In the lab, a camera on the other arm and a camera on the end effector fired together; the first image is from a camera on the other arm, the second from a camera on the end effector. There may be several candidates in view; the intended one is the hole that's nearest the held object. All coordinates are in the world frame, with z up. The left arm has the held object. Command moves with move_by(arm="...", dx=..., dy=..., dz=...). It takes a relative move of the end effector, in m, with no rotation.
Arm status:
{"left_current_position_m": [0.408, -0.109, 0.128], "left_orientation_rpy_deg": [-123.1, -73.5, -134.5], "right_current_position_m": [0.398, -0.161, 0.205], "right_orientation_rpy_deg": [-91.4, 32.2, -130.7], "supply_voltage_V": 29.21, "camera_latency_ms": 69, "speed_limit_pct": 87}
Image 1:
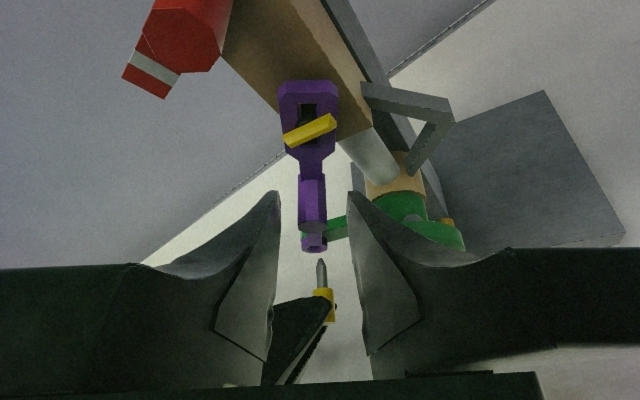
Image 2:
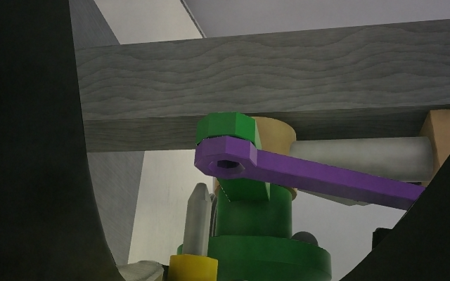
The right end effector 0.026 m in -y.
move_by(arm="right", dx=0.000, dy=-0.026, dz=0.000)
